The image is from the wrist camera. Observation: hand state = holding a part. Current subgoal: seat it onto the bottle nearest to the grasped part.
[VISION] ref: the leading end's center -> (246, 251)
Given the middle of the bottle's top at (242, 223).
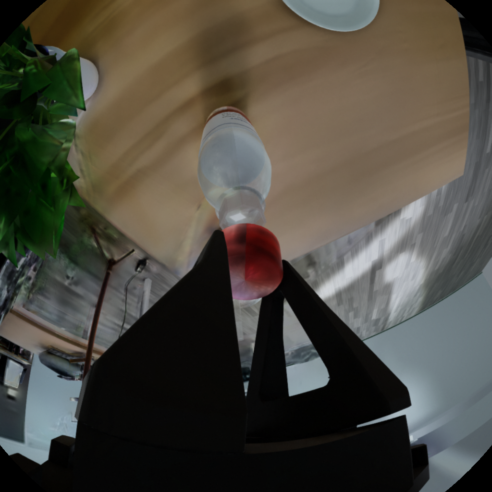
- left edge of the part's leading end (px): (212, 254)
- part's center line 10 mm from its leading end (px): (245, 267)
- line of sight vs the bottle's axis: 41 deg
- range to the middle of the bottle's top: 12.5 cm
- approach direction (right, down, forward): [-0.12, -0.72, 0.68]
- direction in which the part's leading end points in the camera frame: [0.02, -0.67, 0.74]
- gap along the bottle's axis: 27.1 mm
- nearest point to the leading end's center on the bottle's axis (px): (249, 259)
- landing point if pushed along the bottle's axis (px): (240, 215)
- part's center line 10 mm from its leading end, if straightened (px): (248, 268)

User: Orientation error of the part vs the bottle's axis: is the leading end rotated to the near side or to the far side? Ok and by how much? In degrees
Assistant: far side, 5 deg

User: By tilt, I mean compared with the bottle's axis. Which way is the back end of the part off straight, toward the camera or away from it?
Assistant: Toward the camera, by 5°.

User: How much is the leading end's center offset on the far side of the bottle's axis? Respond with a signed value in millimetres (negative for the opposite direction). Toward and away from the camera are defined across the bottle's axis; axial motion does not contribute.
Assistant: -6.2

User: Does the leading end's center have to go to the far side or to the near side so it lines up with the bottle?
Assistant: far side

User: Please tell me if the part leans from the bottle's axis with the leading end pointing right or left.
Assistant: right

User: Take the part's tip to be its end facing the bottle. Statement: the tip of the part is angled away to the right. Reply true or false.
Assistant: true

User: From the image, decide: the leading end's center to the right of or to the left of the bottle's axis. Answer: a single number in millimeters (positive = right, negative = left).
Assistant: -0.9

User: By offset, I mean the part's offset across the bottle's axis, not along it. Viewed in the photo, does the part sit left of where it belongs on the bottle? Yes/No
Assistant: Yes
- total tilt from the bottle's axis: 9 deg
